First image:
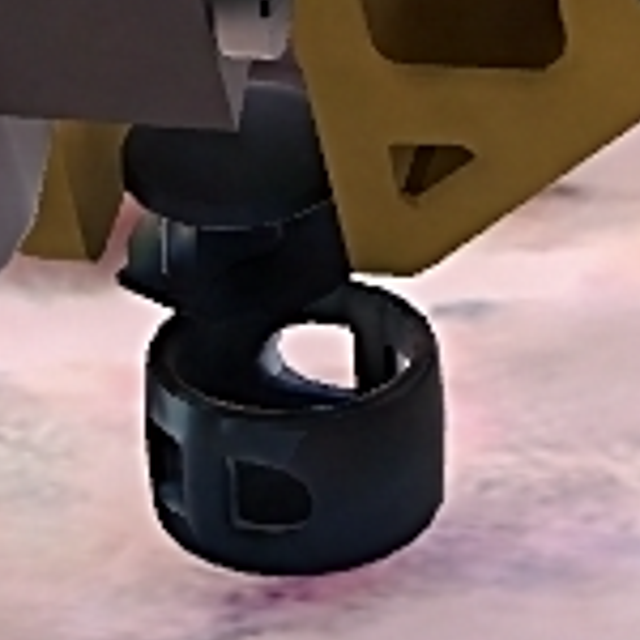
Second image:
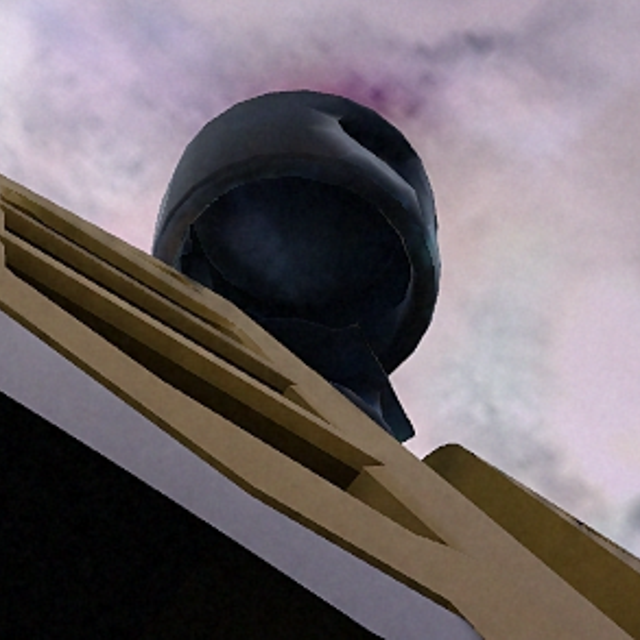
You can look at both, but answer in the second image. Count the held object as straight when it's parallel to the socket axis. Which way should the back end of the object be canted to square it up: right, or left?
It should be canted left.
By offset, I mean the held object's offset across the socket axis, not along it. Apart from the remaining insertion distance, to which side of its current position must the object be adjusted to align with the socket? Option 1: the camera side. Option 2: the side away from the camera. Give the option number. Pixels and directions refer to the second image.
1
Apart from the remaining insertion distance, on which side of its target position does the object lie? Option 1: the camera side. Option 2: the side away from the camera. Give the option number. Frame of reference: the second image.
2
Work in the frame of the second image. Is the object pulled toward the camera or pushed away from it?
pushed
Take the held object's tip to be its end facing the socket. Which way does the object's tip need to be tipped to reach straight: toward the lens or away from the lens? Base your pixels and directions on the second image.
Toward the lens, by 3°.
